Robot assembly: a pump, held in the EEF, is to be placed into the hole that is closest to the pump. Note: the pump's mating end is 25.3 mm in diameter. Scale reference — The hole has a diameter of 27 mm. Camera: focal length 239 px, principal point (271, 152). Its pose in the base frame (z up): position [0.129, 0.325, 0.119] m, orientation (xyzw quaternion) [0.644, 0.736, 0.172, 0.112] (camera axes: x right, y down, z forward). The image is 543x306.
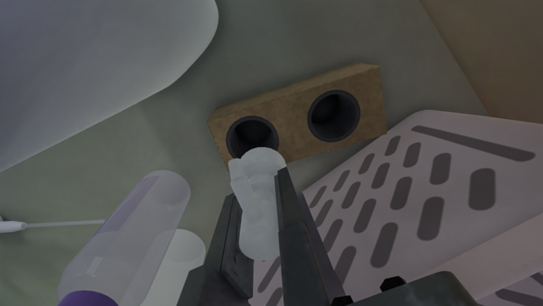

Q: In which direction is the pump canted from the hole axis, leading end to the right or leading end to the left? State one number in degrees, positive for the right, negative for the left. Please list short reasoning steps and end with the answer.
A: Leading end at (262, 168)
50 mm back along its center line: (261, 238)
If it were straight, that would be at (265, 239)
The difference has a component of 4.0 px to the left
At about 3.08 px/mm, that's 4.0 / 3.08 = 1.3 mm
Its back end leans asin(1.3 / 50) = 1° that way, so its leading end points to the right
Final answer: 1

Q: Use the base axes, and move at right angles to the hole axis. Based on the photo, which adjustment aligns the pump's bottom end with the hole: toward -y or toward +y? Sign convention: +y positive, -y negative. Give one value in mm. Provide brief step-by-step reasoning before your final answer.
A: Move to the right ≈ -5.2 mm, along [-0.12, 0.99, 0.00]
Move further from the camera ≈ -6.0 mm, along [0.99, 0.12, 0.00]
y: -5.2 × 0.99 + -6.0 × 0.12 = -5.9 mm
Final answer: -5.9

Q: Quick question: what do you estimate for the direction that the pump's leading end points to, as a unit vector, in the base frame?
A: [0.01, 0.03, -1.00]

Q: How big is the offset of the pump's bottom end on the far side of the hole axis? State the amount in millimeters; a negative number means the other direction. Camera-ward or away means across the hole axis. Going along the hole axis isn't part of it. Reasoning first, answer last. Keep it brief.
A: Leading end at (262, 168), hole at (252, 142)
Gap along the axis ≈ 23.2 mm
Pushed straight in, it lands at (261, 151)
Its miss has a component of 9.3 px further from the camera
Scale that way ≈ 1.55 px/mm
Offset = 9.3 / 1.55 = 6.0 mm
Final answer: 6.0

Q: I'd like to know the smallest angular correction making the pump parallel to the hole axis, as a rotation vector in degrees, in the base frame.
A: [-2, 0, 0]
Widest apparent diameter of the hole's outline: 45 px
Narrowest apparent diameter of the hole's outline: 43 px
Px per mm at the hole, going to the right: 1.7
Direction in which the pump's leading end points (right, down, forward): [-0.03, -0.39, 0.92]
